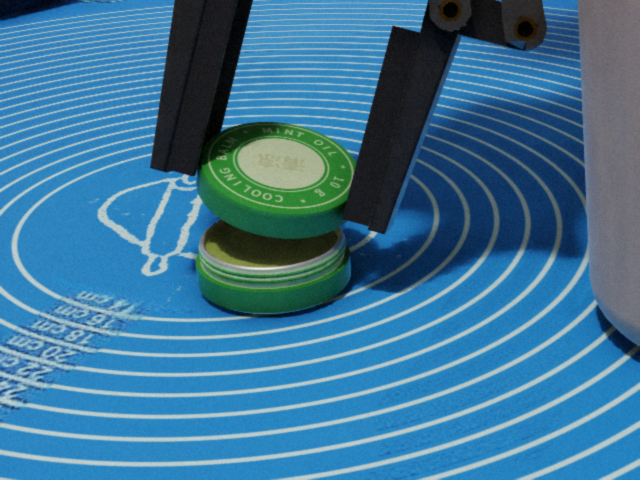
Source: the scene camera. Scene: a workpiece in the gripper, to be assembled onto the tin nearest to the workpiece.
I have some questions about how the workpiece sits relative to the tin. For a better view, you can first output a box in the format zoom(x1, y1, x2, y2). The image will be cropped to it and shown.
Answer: zoom(150, 100, 430, 380)
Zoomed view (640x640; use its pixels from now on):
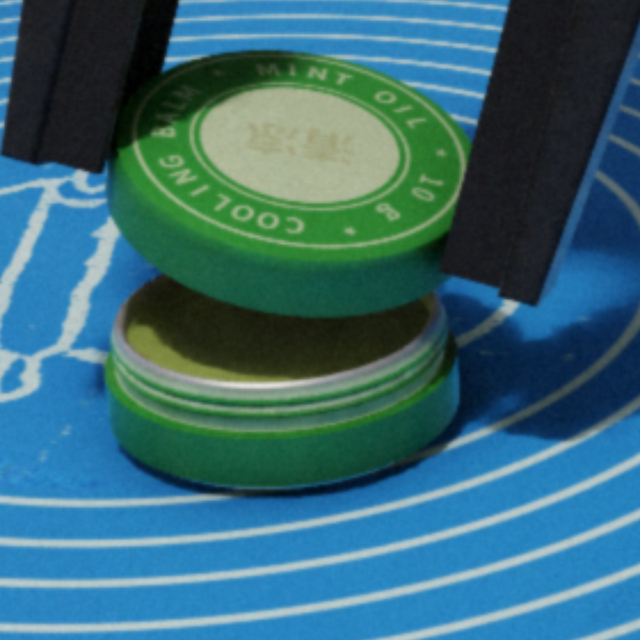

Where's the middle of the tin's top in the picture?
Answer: (277, 310)

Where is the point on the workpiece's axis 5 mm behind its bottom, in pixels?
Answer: (296, 170)

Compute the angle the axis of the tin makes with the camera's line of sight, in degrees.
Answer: 65 degrees

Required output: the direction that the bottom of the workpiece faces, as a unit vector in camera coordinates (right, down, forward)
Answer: [-0.15, 0.78, 0.60]

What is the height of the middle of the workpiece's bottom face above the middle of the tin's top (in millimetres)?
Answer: 11 mm

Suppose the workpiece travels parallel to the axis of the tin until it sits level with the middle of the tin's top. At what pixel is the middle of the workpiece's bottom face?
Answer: (296, 283)

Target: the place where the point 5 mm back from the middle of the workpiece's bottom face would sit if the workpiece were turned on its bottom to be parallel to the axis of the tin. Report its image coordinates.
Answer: (288, 166)

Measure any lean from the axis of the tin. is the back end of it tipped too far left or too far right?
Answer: right

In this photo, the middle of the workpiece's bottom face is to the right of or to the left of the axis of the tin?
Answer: right

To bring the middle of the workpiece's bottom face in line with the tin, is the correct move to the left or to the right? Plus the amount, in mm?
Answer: left, 3 mm

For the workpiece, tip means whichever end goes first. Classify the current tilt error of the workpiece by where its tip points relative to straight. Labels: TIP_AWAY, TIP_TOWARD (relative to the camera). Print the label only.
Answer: TIP_AWAY

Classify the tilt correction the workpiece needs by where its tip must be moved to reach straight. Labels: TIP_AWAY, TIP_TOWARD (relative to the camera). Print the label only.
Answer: TIP_TOWARD

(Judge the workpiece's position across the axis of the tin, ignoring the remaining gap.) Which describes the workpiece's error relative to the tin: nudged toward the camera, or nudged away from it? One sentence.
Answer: It's nudged away from the camera.
